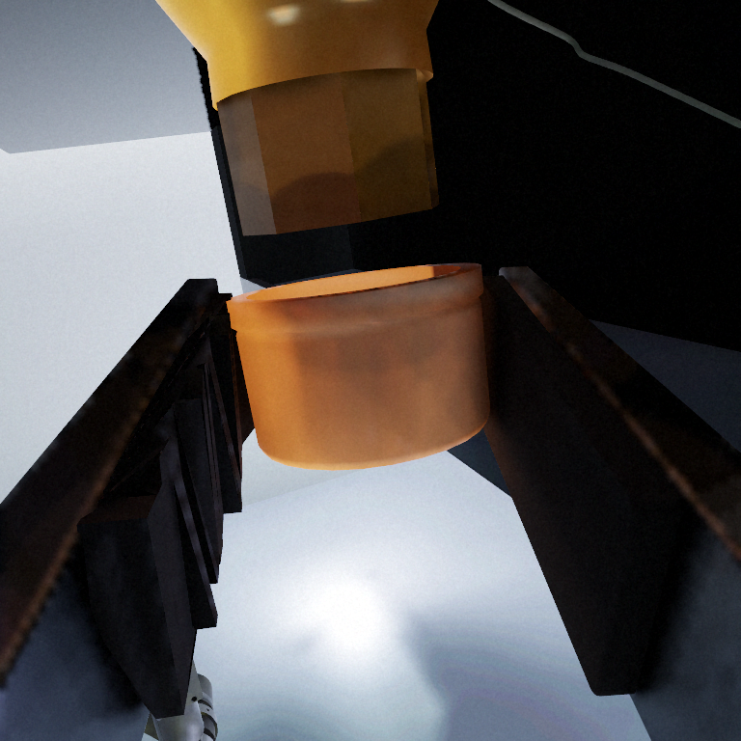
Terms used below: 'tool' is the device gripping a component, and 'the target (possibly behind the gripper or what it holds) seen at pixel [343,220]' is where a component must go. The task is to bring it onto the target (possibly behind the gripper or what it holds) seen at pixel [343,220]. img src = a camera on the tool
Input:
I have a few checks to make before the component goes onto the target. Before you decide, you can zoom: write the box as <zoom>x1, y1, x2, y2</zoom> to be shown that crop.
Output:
<zoom>40, 50, 500, 510</zoom>
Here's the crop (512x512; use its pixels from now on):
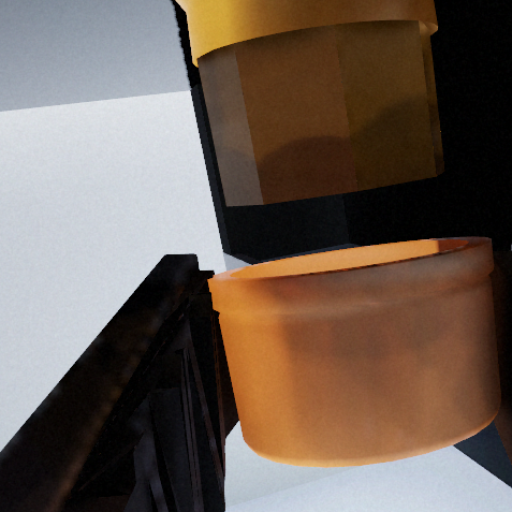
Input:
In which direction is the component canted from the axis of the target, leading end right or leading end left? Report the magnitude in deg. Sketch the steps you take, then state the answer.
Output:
Leading end at (349, 257)
10 mm back along its center line: (361, 345)
If it were straight, that would be at (362, 343)
The difference has a component of 0.7 px left
At about 8.79 px/mm, that's 0.7 / 8.79 = 0.1 mm
Its tail end leans asin(0.1 / 10) = 1° that way, so its leading end points right
So: 1° right
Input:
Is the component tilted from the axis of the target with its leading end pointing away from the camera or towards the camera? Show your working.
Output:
Leading end at (349, 257)
10 mm back along its center line: (361, 345)
If it were straight, that would be at (362, 343)
The difference has a component of 1.8 px towards the camera
At about 2.39 px/mm, that's 1.8 / 2.39 = 0.8 mm
Its tail end leans asin(0.8 / 10) = 5° that way, so its leading end points away from the camera
So: Away
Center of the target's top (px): (337, 189)
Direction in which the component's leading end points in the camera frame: [-0.14, -0.97, -0.22]
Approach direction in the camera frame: [-0.14, -0.95, -0.29]
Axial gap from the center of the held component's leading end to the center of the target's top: 7.0 mm
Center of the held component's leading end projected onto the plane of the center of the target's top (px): (339, 192)
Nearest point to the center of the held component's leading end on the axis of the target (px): (346, 250)
